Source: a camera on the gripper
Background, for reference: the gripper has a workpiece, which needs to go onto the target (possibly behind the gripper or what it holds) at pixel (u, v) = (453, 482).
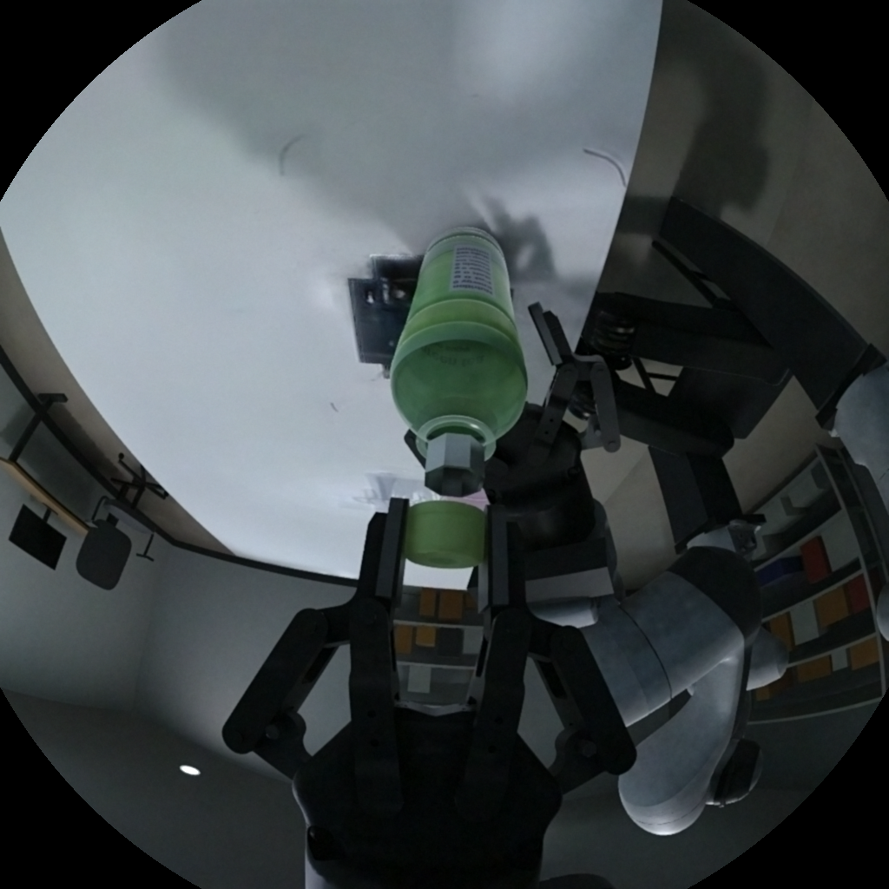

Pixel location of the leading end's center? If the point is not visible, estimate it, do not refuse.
(446, 515)

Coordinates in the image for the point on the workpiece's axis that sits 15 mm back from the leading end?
(443, 553)

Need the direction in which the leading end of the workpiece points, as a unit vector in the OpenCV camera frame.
[0.07, -0.85, 0.53]

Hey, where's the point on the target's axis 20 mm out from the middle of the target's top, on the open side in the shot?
(450, 530)

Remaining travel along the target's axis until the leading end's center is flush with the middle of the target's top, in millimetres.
11 mm

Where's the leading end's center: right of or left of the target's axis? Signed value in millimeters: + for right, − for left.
-2

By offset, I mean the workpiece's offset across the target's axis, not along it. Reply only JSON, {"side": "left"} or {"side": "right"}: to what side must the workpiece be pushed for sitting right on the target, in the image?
{"side": "right"}

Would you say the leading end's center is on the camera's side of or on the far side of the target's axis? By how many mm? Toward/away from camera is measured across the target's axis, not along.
Far side, 6 mm

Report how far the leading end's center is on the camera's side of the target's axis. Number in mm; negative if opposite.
-6

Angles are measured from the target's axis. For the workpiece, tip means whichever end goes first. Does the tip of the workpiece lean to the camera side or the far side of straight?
It leans to the camera side, by 6°.

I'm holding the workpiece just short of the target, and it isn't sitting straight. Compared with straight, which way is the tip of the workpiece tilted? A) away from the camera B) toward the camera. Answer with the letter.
B
